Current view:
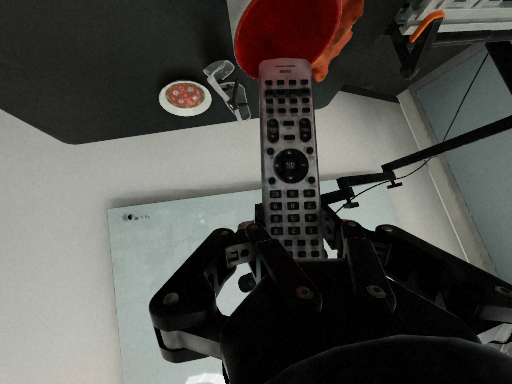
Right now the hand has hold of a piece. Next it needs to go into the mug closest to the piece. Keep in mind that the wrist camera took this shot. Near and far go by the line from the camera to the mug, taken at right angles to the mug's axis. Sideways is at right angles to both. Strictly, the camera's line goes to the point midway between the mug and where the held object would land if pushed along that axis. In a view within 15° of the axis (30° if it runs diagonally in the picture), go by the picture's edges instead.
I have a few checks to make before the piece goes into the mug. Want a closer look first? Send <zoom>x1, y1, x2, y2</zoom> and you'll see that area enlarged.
<zoom>190, 0, 480, 290</zoom>
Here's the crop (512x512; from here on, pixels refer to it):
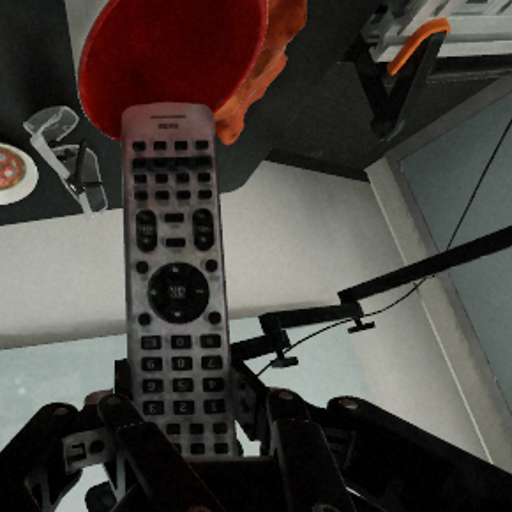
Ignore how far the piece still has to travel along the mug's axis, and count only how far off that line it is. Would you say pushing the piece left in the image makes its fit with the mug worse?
Yes
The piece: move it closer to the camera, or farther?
Closer
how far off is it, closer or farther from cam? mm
farther, 16.9 mm
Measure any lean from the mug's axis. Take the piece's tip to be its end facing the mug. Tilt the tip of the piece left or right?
Left
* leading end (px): (164, 111)
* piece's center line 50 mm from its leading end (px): (169, 199)
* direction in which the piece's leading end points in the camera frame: [-0.03, -0.99, 0.13]
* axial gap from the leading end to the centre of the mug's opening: 2.8 mm
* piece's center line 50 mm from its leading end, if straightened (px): (189, 194)
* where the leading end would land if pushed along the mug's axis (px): (163, 106)
